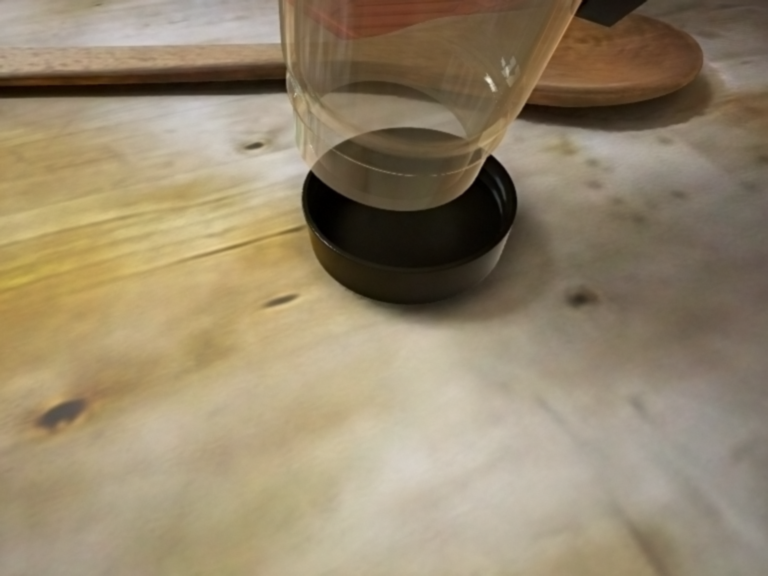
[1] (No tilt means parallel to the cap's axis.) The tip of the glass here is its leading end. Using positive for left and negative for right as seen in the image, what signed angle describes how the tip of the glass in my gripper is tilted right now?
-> 10°
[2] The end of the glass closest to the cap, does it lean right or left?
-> It leans left.
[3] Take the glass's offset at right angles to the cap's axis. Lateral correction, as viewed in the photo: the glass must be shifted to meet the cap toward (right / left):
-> Right
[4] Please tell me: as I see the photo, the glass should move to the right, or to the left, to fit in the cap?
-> To the right
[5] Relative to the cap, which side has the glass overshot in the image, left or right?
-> Left
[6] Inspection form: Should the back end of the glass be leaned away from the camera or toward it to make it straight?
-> The back end should be leaned 7° away from the camera.
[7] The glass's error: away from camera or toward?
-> Away from the camera.
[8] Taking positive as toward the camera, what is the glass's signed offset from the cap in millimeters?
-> -11.3 mm
